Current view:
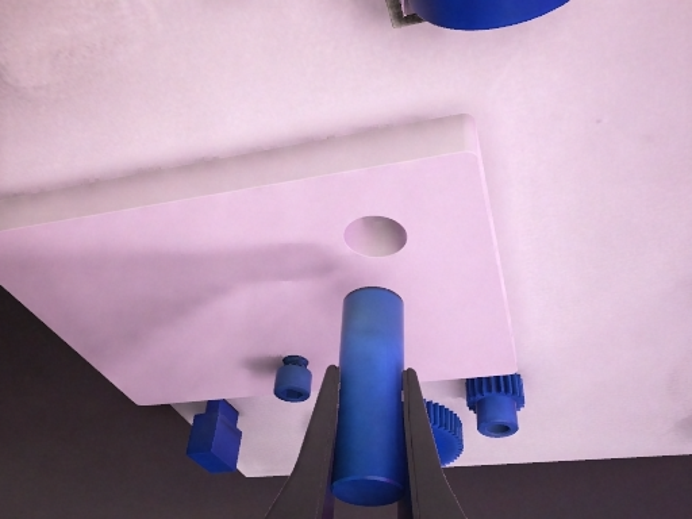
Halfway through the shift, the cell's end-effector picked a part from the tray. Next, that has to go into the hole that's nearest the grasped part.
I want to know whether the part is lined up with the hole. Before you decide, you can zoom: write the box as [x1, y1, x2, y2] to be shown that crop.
[110, 139, 490, 519]
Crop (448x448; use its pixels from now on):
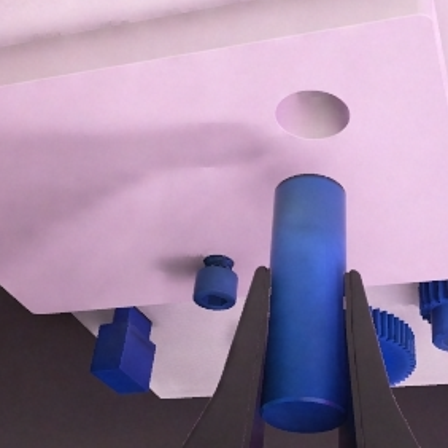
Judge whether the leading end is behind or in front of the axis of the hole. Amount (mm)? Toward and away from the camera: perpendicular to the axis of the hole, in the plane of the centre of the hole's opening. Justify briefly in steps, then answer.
Leading end at [310, 194], hole at [312, 116]
Gap along the axis ≈ 16.6 mm
Pushed straight in, it lands at [312, 136]
Its miss has a component of 19.9 px away from the viewer
Scale that way ≈ 2.79 px/mm
Offset = 19.9 / 2.79 = 7.1 mm
So: behind, 7.1 mm
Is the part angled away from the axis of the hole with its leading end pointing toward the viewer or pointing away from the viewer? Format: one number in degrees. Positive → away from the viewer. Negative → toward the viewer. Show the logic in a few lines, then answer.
If it were straight, the part would be seen about 55° from end-on
It's seen about 53° from end-on
Its back end leans 55 - 53 = 2° toward the viewer, so its leading end points away from the viewer
So: 2
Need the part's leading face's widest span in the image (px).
72 px
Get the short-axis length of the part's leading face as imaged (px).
43 px
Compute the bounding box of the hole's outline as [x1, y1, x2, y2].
[275, 91, 349, 139]
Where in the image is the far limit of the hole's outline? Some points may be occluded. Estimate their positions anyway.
[311, 139]
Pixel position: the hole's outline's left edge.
[275, 114]
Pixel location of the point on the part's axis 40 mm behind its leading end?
[305, 365]
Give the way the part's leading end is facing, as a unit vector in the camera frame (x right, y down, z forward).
[0.05, -0.76, 0.65]
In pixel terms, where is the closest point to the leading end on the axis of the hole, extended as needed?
[309, 175]
